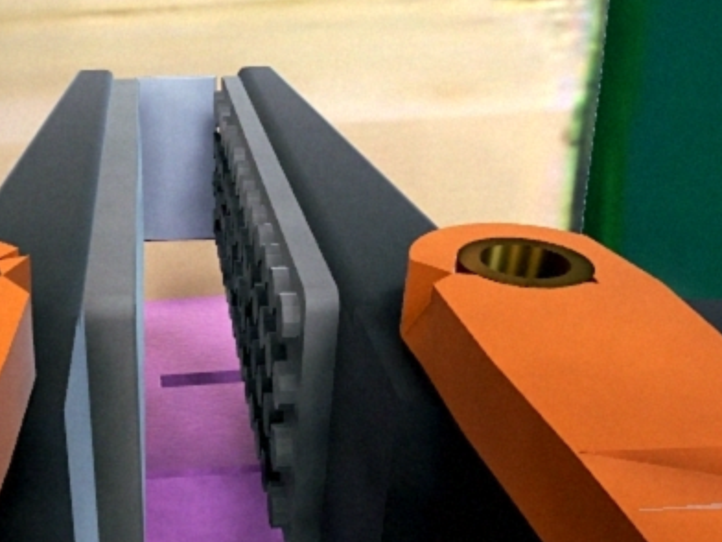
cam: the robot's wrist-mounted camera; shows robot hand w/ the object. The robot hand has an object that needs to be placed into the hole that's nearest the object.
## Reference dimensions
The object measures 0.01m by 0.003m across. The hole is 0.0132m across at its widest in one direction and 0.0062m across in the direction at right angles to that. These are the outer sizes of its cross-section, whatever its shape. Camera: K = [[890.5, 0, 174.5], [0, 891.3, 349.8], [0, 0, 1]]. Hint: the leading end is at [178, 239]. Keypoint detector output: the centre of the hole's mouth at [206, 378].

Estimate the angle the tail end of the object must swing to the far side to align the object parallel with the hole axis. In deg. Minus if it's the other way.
0
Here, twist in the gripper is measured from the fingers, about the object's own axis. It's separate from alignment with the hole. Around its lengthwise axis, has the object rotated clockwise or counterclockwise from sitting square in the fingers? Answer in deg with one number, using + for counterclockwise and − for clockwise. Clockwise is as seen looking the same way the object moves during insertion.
1
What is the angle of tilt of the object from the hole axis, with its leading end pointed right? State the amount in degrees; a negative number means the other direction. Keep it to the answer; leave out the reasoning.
-3
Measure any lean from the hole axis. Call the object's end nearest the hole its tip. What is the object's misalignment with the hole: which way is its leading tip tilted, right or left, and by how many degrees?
Left, 3 degrees
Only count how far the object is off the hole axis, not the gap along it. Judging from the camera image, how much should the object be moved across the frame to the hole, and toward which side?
2.5 mm toward the right
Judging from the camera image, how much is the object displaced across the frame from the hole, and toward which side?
2.5 mm toward the left
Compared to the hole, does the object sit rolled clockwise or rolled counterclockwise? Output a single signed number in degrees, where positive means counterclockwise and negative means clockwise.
3
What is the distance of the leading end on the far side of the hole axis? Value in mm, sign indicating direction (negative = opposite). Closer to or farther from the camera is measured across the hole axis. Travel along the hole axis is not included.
-5.0
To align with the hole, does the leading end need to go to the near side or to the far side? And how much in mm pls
far side, 5.0 mm
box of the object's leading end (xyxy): [139, 237, 217, 241]
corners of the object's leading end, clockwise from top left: [139, 239], [215, 237], [217, 239], [139, 241]
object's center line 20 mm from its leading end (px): [175, 76]
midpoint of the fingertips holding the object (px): [177, 163]
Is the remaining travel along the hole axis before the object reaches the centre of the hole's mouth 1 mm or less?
no
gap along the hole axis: 20.2 mm
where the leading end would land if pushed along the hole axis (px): [188, 389]
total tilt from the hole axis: 3°
